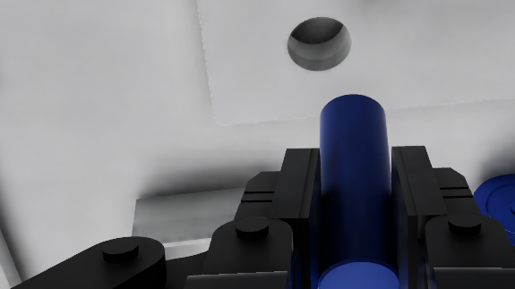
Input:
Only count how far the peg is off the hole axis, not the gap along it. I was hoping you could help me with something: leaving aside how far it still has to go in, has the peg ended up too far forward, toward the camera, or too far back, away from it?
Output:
back
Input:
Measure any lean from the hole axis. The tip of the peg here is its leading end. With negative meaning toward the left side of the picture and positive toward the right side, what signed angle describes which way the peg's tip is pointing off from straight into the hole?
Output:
+7°
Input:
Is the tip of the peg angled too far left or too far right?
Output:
Too far right
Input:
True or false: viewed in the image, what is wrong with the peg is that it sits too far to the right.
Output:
True
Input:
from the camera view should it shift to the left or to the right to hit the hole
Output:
to the left
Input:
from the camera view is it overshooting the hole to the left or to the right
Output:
to the right
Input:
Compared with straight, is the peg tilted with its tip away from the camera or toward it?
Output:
It's tilted with its tip toward the camera.
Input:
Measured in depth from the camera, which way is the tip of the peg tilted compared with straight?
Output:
Toward the camera
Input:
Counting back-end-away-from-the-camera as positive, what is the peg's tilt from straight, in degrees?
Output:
2 degrees
